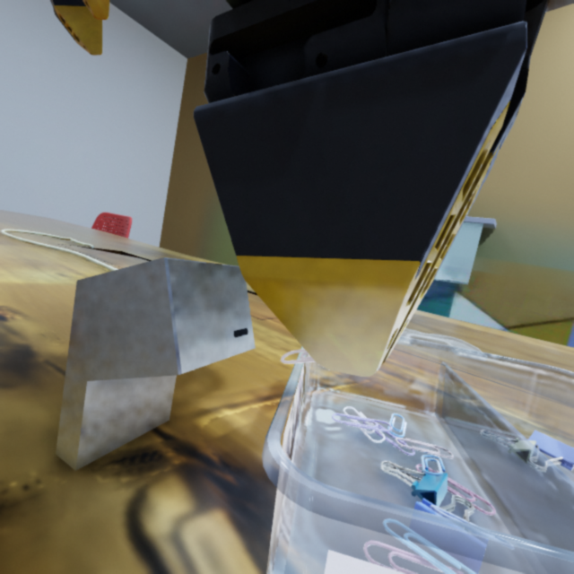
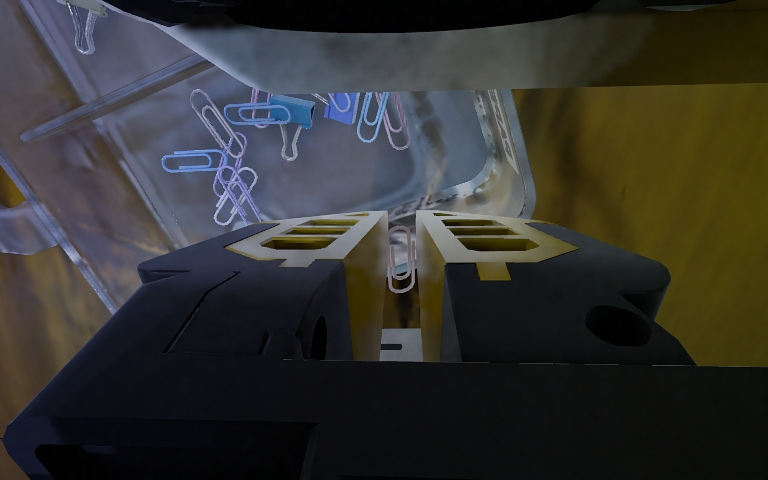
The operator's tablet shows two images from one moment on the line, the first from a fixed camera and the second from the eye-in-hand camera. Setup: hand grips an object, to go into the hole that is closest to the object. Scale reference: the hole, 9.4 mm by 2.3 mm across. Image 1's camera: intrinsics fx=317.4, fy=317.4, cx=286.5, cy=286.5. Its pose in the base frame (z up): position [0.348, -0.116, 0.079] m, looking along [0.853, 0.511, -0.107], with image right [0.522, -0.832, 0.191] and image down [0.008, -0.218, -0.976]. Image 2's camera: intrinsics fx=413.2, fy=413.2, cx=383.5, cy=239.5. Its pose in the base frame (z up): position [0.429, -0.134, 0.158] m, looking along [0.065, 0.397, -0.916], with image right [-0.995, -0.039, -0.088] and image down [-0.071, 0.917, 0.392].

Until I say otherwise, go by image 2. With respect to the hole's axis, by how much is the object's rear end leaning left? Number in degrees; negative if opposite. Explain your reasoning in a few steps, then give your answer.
Leading end at (402, 292)
20 mm back along its center line: (400, 248)
If it were straight, that would be at (395, 247)
The difference has a component of 5.2 px right
At about 3.66 px/mm, that's 5.2 / 3.66 = 1.4 mm
Its rear end leans asin(1.4 / 20) = 4° that way, so its leading end points left
So: -4
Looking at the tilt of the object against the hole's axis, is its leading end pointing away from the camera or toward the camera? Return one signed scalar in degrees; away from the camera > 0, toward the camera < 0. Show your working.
If it were straight, the object would be seen about 38° from end-on
It's seen about 36° from end-on
Its rear end leans 38 - 36 = 2° toward the camera, so its leading end points away from the camera
So: 2
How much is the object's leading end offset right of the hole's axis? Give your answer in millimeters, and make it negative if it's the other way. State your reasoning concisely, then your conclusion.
Leading end at (402, 292), hole at (388, 346)
Gap along the axis ≈ 17.0 mm
Pushed straight in, it lands at (407, 323)
Its miss has a component of 23.1 px right
Scale that way ≈ 3.03 px/mm
Offset = 23.1 / 3.03 = 7.6 mm
So: 7.6
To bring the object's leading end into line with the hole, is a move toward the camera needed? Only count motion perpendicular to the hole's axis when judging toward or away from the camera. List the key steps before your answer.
Image 2: leading end at (402, 292), hole at (388, 346)
Image 1: leading end at (281, 357), hole at (241, 332)
Let g be the gap along the axis, d the offset away from image 2's camera, and s the offset to the right in image 2
s ≈ 7.6 mm
In image 2 it looks 14.8 mm out along the axis: 0.52 g + 0.85 d - 0.04 s = 14.8
In image 1 it looks 11.4 mm out along the axis: 0.84 g + 0.15 d - 0.52 s = 11.4
Solving: g = 17.0 mm, d = 7.4 mm
So: Yes
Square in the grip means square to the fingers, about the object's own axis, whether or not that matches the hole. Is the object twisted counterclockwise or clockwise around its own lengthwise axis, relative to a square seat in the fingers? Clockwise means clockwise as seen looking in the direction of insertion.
Counterclockwise
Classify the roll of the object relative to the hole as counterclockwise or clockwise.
Counterclockwise
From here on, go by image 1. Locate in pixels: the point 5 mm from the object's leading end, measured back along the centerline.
(295, 356)
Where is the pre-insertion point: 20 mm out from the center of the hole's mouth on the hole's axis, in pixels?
(293, 326)
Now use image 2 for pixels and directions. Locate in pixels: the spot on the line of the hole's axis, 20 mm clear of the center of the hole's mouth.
(379, 310)
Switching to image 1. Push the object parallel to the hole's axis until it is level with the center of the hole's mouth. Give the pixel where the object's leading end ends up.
(235, 361)
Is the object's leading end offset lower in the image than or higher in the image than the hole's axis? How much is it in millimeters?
Lower, 9.4 mm
